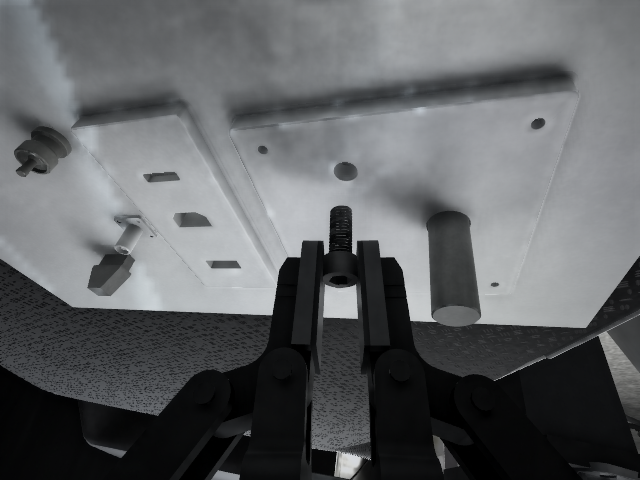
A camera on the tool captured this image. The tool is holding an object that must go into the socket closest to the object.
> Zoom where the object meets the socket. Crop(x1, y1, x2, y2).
crop(260, 150, 430, 320)
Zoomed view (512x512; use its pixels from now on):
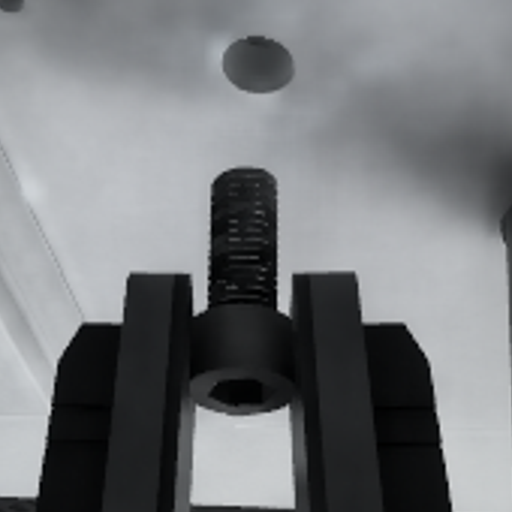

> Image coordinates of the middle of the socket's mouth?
x=257, y=66

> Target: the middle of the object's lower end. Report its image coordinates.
x=244, y=185

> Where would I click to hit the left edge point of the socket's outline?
x=222, y=60

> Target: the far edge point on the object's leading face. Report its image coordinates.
x=240, y=204

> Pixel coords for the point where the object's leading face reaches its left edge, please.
x=211, y=183

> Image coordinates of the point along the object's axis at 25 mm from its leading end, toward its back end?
x=241, y=366

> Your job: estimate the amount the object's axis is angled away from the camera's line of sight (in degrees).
54 degrees

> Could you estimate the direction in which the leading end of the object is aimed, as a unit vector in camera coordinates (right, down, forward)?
[0.04, -0.85, 0.52]

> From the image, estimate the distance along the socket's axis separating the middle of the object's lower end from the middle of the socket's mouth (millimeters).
12 mm

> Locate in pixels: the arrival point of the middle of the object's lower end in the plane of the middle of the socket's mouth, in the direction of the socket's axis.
x=255, y=117

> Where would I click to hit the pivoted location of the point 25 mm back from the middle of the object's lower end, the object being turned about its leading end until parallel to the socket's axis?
x=217, y=350

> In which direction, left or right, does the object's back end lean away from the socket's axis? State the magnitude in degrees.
right, 7 degrees

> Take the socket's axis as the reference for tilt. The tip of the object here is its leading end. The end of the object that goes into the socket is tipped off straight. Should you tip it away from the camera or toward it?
away

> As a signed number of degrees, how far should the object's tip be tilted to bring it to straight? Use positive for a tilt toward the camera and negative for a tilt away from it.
-7°

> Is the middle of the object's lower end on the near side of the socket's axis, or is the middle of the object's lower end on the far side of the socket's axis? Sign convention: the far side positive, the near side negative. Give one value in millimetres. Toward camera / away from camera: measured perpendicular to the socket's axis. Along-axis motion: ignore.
9

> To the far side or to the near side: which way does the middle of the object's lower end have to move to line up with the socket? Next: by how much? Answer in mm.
near side, 9 mm
